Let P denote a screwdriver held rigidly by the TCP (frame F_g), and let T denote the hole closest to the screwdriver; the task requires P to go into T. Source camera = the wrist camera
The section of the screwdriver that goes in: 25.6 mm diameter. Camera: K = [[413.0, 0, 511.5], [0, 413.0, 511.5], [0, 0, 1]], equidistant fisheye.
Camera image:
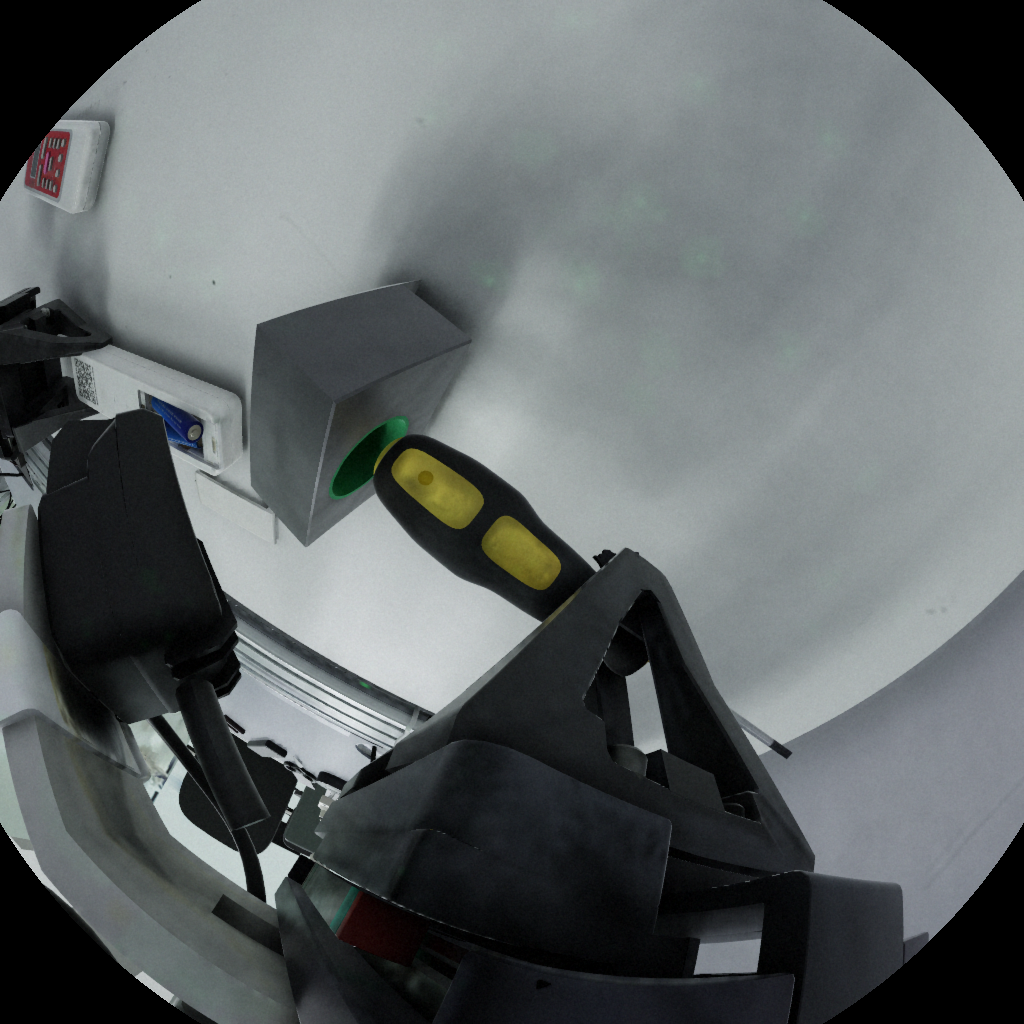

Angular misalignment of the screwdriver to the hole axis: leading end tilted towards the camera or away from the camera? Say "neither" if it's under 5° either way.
neither
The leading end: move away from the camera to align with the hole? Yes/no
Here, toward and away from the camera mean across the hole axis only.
Yes
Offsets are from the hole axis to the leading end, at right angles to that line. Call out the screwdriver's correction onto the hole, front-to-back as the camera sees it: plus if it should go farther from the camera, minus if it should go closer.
+5 mm
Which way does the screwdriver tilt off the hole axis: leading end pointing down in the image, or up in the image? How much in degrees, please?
Down, 5°
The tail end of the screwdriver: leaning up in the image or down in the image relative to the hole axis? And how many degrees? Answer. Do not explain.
Up, 5°
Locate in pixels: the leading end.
[384, 452]
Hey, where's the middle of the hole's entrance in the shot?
[369, 458]
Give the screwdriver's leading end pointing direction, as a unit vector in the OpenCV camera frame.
[-0.79, -0.61, 0.00]
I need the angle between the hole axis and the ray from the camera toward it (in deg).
71°
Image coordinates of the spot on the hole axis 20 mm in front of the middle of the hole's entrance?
[422, 508]
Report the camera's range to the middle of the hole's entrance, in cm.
11.4 cm
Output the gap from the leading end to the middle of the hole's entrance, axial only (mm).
4 mm
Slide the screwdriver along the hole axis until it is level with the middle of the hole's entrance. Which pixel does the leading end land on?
[375, 443]
